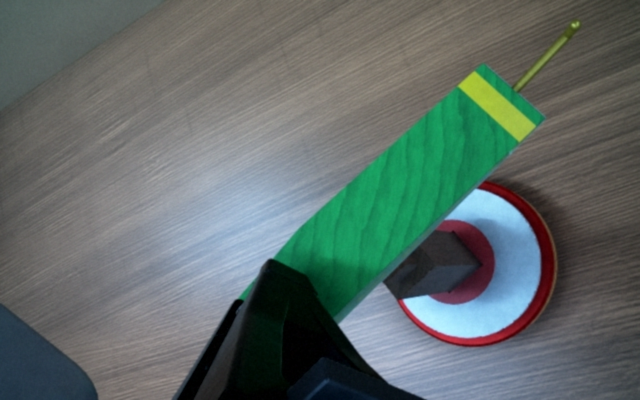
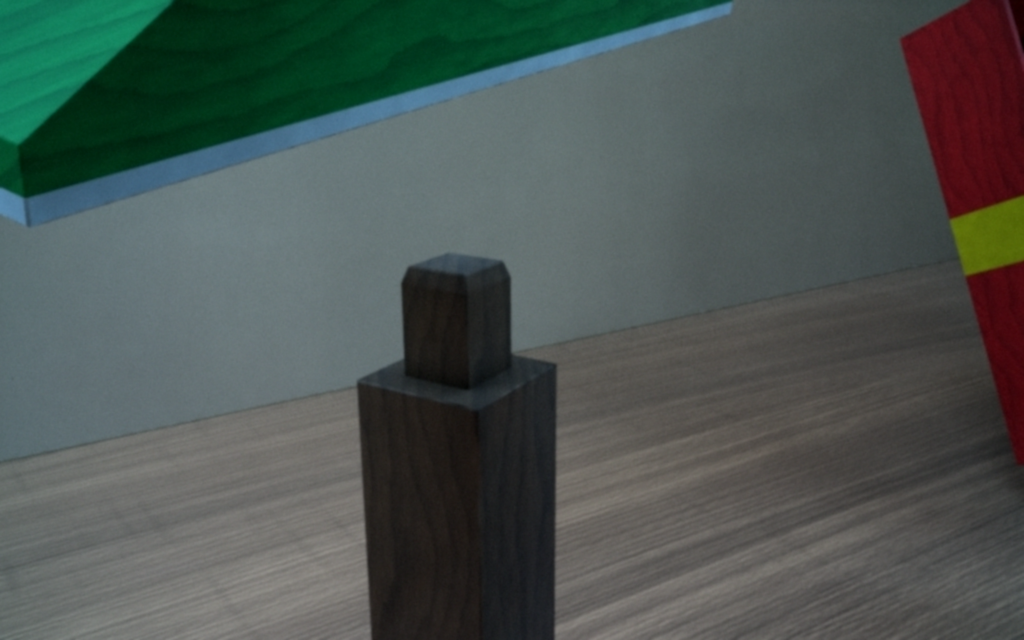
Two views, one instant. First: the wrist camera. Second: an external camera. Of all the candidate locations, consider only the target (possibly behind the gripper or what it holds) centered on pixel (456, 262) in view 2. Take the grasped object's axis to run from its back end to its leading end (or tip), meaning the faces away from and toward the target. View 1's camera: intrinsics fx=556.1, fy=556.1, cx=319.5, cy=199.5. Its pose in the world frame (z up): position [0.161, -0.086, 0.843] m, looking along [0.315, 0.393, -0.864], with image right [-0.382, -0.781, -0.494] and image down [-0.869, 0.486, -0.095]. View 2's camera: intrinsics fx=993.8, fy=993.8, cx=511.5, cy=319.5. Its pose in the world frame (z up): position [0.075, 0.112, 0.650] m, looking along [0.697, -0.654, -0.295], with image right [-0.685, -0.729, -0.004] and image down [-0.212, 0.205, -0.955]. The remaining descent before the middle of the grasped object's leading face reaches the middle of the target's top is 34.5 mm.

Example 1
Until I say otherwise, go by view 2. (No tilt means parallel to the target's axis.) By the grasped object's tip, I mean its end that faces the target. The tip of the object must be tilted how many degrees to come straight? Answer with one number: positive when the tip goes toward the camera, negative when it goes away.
+12°
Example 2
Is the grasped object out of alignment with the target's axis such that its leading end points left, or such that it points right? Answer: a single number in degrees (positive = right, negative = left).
-6
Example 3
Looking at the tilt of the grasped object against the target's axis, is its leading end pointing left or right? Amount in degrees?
Left, 6°
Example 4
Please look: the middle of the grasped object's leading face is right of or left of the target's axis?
Right
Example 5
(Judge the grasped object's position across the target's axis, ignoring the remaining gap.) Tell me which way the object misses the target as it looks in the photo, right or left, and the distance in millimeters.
Right, 2 millimeters
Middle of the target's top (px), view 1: (382, 262)
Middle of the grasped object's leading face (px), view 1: (352, 262)
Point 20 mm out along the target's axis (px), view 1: (364, 262)
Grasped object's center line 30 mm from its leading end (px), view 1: (320, 281)
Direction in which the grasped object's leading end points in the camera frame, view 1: [0.43, -0.12, 0.90]
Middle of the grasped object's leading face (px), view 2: (461, 57)
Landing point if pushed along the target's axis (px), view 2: (465, 261)
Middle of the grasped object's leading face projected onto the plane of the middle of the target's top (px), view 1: (386, 262)
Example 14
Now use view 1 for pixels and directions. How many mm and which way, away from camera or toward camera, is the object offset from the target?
2 mm toward the camera.
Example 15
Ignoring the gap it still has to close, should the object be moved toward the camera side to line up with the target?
No
